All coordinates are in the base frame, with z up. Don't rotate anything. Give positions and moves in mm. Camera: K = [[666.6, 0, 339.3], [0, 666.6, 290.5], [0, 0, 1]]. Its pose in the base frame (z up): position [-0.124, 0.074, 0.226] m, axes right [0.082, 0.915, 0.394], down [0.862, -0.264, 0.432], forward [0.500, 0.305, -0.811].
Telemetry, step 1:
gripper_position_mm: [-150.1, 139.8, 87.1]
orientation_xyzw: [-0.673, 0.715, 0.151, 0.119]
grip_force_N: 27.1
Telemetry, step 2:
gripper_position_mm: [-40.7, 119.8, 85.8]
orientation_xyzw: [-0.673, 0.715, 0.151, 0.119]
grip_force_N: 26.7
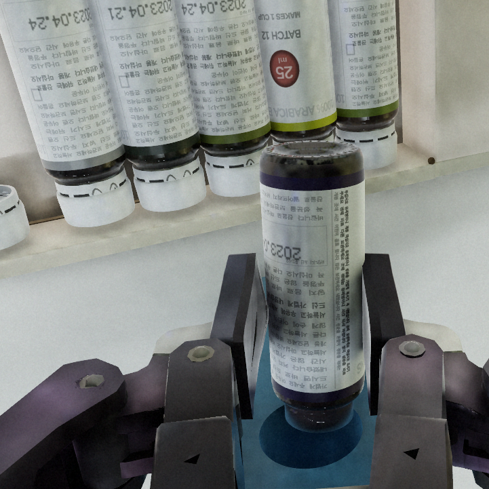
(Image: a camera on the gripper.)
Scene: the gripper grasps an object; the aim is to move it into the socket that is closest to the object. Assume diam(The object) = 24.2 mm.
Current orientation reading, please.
[-0.673, 0.715, 0.151, 0.119]
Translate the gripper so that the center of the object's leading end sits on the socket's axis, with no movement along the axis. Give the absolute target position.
[-40.7, 117.1, 84.7]
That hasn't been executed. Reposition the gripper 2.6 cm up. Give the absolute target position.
[-40.7, 119.8, 111.8]
